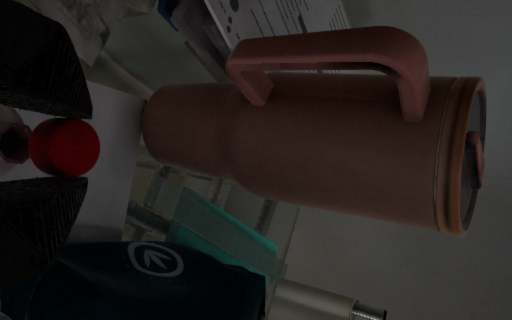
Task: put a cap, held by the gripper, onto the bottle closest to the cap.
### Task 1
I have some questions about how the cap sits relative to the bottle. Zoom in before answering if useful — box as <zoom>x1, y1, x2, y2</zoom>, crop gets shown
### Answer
<zoom>0, 70, 140, 210</zoom>
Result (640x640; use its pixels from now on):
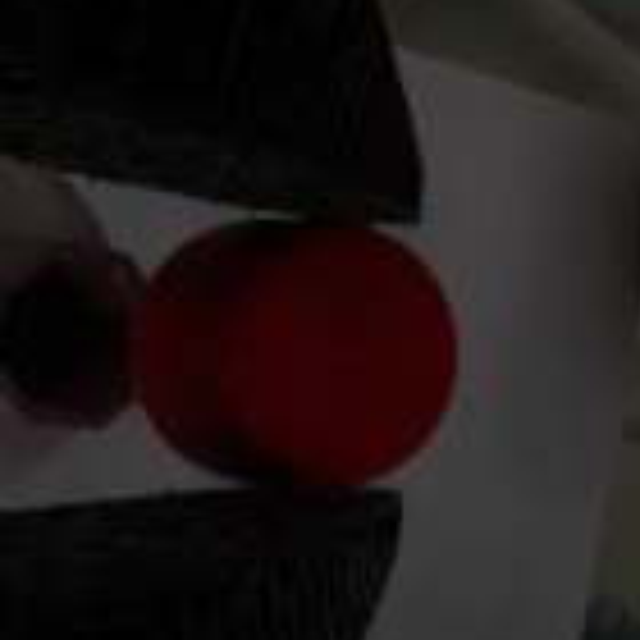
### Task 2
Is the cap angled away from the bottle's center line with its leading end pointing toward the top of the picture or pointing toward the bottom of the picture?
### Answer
down
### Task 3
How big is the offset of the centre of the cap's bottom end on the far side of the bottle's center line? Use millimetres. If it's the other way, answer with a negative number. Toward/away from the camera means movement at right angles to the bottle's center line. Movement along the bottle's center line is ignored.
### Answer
+2.4
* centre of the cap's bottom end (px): (251, 351)
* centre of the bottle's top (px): (78, 336)
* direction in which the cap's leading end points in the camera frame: [-0.82, -0.04, 0.57]
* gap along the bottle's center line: 24.5 mm
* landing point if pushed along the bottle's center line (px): (104, 329)
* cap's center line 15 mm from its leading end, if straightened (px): (352, 366)
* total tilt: 4°
